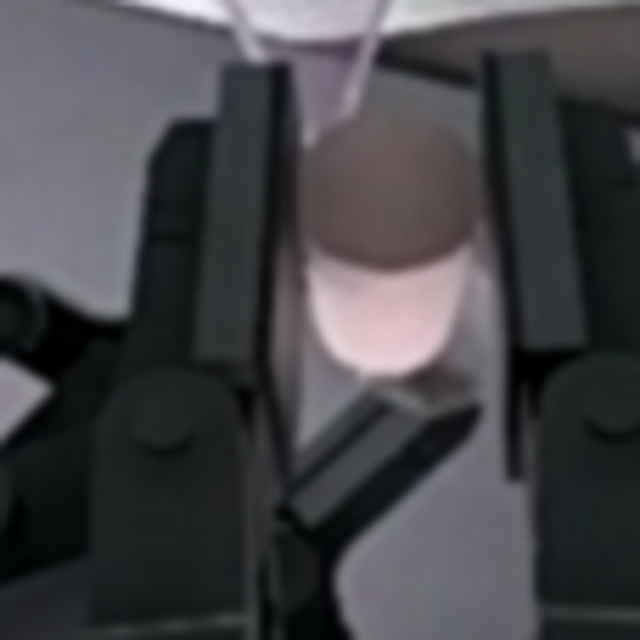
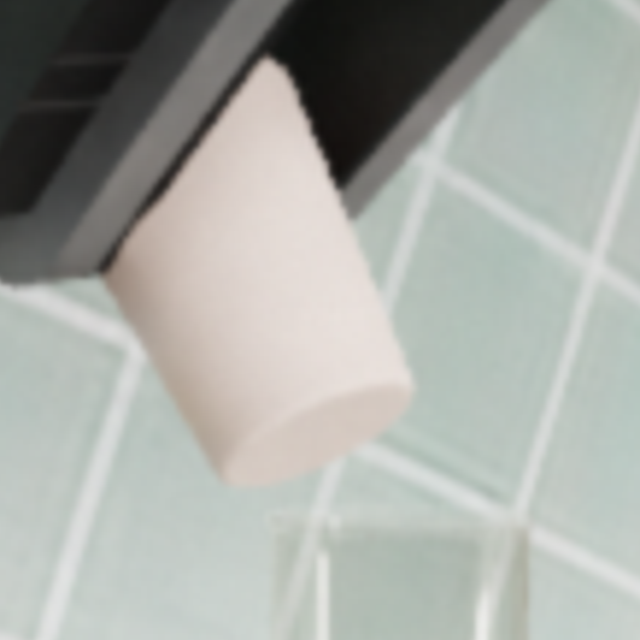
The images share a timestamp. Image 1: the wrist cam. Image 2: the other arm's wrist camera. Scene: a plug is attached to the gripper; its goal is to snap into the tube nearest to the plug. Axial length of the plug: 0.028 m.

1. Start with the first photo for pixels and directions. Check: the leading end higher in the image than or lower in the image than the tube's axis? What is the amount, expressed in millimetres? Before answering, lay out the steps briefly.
Leading end at (384, 314), tube at (431, 331)
Gap along the axis ≈ 5.5 mm
Pushed straight in, it lands at (379, 311)
Its miss has a component of 20.0 px toward the top of the picture
Scale that way ≈ 8.48 px/mm
Offset = 20.0 / 8.48 = 2.4 mm
Final answer: Higher, 2.4 mm
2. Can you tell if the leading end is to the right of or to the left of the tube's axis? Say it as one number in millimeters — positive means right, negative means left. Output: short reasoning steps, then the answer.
Leading end at (384, 314), tube at (431, 331)
Gap along the axis ≈ 5.5 mm
Pushed straight in, it lands at (379, 311)
Its miss has a component of 52.3 px left
Scale that way ≈ 8.43 px/mm
Offset = 52.3 / 8.43 = 6.2 mm
Final answer: -6.2
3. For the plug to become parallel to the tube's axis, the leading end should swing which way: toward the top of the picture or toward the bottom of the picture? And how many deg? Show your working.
Leading end at (384, 314)
20 mm back along its center line: (387, 224)
If it were straight, that would be at (404, 325)
The difference has a component of 99.6 px toward the top of the picture
At about 9.71 px/mm, that's 99.6 / 9.71 = 10.3 mm
Its rear end leans asin(10.3 / 20) = 31° that way, so its leading end points toward the bottom of the picture
Final answer: Up, 31 degrees
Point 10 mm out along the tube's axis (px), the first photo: (443, 337)
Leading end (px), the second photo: (318, 438)
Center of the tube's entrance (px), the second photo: (400, 513)
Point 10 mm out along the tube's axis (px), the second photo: (402, 376)
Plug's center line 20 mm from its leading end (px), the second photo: (206, 208)
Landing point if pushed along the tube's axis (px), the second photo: (318, 514)
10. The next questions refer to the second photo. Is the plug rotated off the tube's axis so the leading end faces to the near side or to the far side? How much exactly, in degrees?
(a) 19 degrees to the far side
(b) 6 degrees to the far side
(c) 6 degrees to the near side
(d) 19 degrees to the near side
d
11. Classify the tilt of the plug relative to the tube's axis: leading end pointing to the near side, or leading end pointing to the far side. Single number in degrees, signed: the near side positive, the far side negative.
+19
